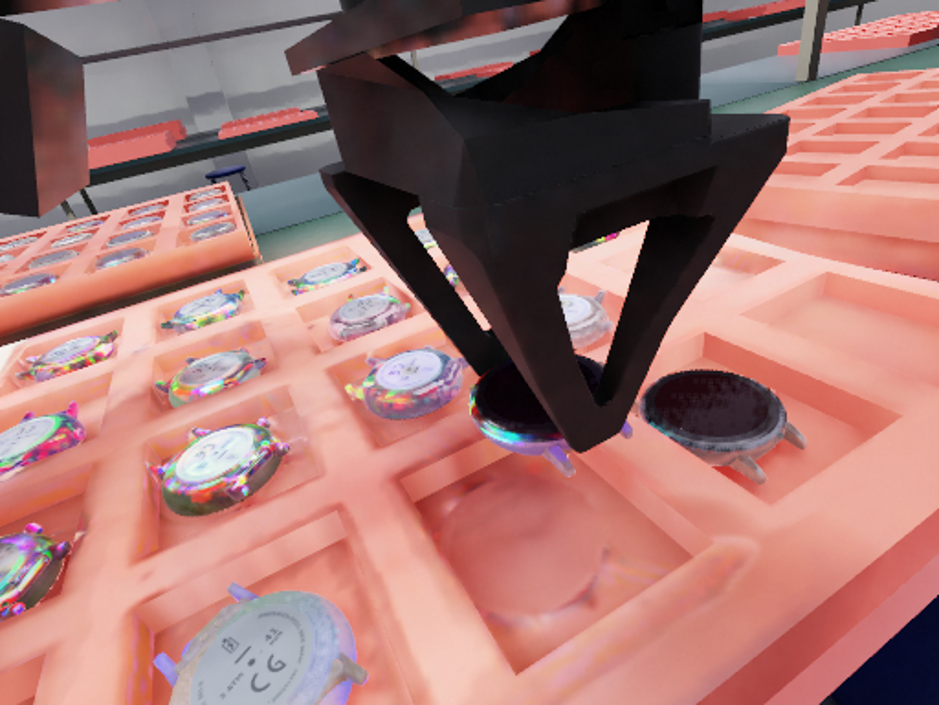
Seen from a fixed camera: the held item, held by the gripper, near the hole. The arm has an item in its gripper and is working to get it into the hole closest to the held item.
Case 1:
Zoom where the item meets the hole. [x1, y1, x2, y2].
[320, 130, 880, 690]
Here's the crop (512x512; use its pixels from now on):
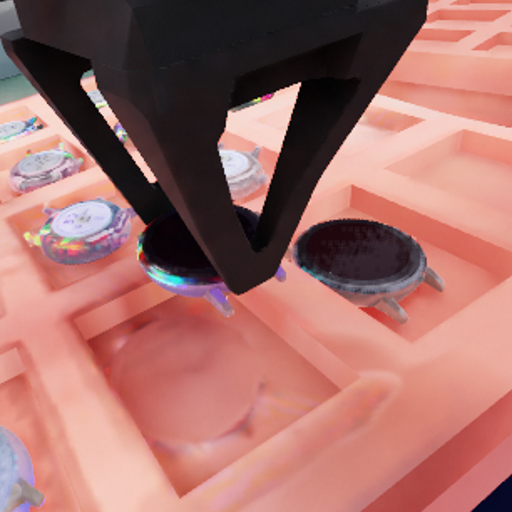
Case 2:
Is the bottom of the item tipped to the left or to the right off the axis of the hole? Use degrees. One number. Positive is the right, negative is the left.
+1
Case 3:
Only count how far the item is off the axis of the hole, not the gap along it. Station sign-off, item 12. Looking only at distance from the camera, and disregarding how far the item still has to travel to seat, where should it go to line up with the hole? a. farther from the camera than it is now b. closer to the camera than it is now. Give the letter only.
b
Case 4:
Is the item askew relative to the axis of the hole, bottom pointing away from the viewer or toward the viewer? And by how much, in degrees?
away, 1 degree
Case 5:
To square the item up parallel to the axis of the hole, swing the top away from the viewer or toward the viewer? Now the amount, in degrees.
away, 1 degree
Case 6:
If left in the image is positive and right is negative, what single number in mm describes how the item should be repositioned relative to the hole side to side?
+5.6 mm
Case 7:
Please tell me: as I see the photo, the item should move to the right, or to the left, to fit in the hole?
To the left
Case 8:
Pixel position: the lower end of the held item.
[205, 261]
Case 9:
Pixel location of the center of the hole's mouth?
[198, 345]
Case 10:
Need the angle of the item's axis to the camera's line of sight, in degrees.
50 degrees
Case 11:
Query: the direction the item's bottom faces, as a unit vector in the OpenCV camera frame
[0.19, 0.83, 0.52]
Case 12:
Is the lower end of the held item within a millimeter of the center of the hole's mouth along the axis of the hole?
no
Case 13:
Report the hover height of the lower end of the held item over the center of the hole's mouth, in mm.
10.9 mm
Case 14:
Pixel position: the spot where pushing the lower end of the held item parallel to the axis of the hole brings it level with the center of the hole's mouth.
[208, 286]
